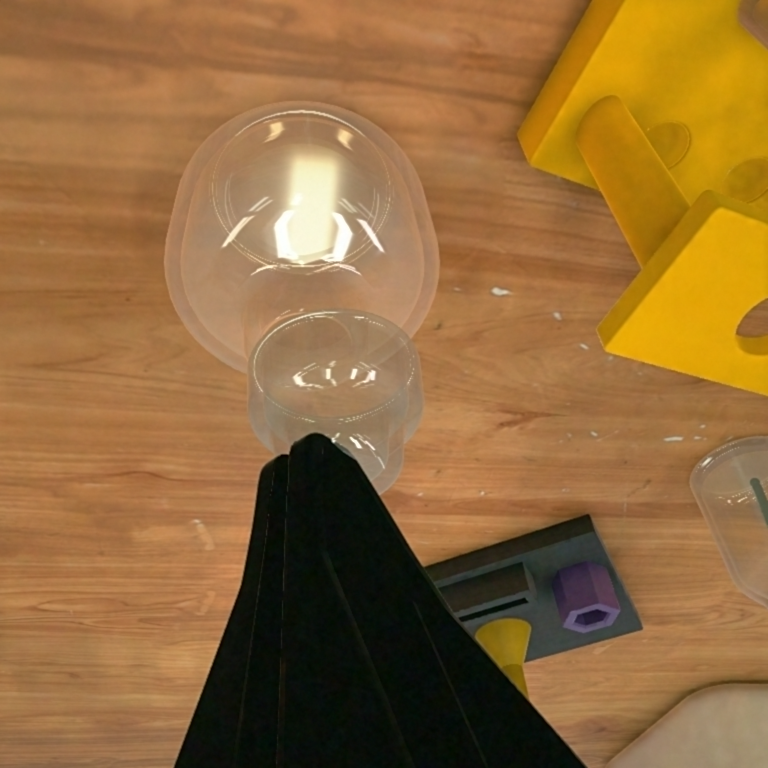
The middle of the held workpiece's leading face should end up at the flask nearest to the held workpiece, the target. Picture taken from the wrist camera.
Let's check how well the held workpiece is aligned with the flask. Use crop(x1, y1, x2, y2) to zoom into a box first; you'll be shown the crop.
crop(200, 160, 530, 490)
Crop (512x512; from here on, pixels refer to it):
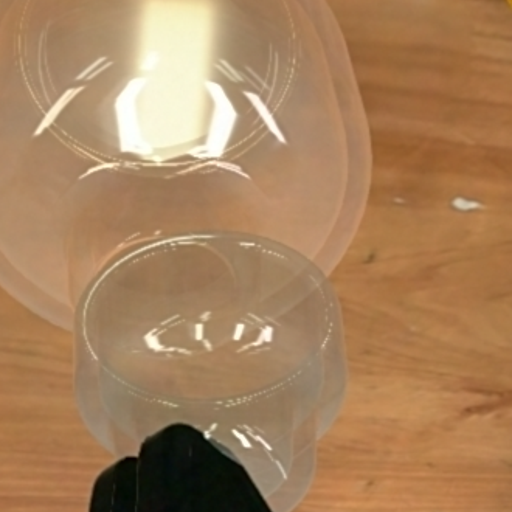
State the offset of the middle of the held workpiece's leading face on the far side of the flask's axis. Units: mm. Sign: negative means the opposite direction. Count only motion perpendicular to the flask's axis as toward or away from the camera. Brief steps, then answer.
Leading end at (208, 324), flask at (166, 299)
Gap along the axis ≈ 14.5 mm
Pushed straight on, it lands at (204, 258)
Its miss has a component of 38.7 px to the near side
Scale that way ≈ 4.74 px/mm
Offset = 38.7 / 4.74 = 8.2 mm
Final answer: -8.2
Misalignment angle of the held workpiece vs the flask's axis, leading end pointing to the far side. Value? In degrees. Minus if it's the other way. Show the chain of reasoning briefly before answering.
If it were straight, the held workpiece would be seen about 44° from end-on
It's seen about 47° from end-on
Its rear end leans 47 - 44 = 3° to the far side, so its leading end points to the near side
Final answer: -3
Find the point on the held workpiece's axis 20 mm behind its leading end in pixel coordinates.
(215, 432)
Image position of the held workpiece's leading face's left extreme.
(73, 330)
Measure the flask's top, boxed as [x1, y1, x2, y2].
[72, 227, 257, 363]
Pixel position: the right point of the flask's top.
(258, 295)
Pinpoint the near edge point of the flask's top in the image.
(161, 227)
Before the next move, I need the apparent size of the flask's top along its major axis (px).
186 px
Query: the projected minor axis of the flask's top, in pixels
134 px
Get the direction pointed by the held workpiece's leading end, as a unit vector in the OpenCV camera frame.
[-0.09, -0.75, 0.66]
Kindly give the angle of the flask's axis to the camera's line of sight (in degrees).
43°
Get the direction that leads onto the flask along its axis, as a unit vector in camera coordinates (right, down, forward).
[-0.09, -0.71, 0.70]
